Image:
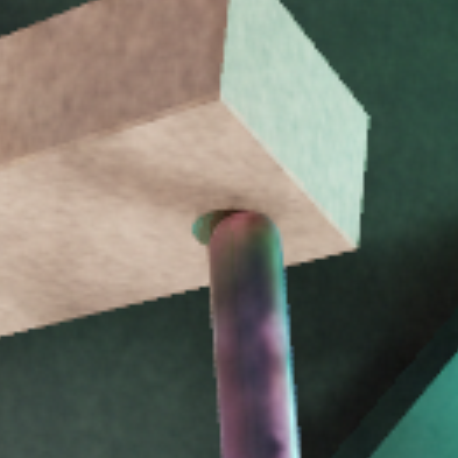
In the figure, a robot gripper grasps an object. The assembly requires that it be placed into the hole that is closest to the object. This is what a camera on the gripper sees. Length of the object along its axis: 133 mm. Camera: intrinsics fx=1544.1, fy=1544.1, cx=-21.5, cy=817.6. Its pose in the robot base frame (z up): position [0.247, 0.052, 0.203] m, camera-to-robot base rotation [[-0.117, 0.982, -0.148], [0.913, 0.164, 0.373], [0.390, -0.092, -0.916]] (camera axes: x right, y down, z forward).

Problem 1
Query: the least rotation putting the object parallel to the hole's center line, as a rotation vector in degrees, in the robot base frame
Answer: [0, 8, -6]
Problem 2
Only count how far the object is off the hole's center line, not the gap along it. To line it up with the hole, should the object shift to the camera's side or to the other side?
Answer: the other side
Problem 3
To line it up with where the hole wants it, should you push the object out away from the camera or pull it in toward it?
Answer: Push out
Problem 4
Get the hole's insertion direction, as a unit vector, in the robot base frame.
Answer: [-1.00, 0.00, 0.00]
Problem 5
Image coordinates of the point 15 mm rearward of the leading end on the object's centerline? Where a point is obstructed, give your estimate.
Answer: [251, 334]
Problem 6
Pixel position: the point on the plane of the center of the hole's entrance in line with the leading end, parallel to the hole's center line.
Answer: [244, 210]
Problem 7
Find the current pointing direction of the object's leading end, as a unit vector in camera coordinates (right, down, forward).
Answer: [-0.03, -0.97, 0.23]
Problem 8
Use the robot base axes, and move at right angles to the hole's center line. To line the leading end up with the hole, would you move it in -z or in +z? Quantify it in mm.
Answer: 5 mm -z
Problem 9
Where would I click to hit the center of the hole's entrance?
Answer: [232, 230]
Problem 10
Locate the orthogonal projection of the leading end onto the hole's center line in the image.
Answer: [230, 246]
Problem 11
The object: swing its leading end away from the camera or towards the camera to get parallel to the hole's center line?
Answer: towards
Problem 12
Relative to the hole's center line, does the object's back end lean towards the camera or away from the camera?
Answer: towards
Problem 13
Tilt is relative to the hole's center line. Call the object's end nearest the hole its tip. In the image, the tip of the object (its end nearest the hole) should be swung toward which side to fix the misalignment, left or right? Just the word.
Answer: right
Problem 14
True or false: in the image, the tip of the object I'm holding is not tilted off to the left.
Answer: False
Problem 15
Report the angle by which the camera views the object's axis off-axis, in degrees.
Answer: 57
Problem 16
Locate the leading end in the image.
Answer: [243, 227]
